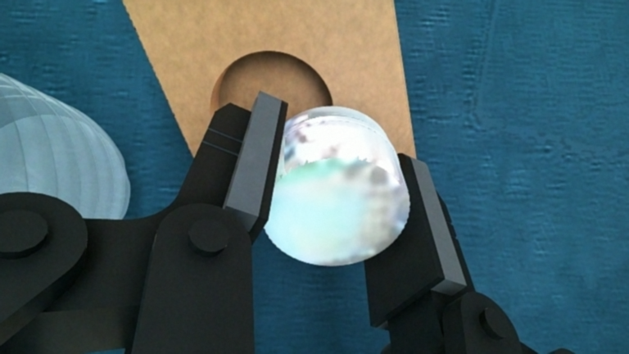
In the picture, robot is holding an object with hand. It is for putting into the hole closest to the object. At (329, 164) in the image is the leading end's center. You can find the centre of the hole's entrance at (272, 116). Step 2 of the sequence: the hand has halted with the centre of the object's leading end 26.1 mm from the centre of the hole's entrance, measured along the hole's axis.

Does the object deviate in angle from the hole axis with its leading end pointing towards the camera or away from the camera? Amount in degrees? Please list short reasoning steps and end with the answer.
Leading end at (329, 164)
10 mm back along its center line: (332, 189)
If it were straight, that would be at (331, 183)
The difference has a component of 6.7 px away from the camera
At about 3.97 px/mm, that's 6.7 / 3.97 = 1.7 mm
Its rear end leans asin(1.7 / 10) = 10° that way, so its leading end points towards the camera
Answer: 10 deg towards
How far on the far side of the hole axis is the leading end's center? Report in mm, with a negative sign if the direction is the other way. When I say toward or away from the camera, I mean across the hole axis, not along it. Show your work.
Leading end at (329, 164), hole at (272, 116)
Gap along the axis ≈ 26.1 mm
Pushed straight in, it lands at (325, 129)
Its miss has a component of 7.6 px away from the camera
Scale that way ≈ 3.11 px/mm
Offset = 7.6 / 3.11 = 2.4 mm
Answer: +2.4
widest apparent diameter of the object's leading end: 126 px
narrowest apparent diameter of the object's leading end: 106 px
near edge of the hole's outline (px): (275, 51)
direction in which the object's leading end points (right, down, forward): [-0.04, -0.60, 0.80]
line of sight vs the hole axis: 18 deg
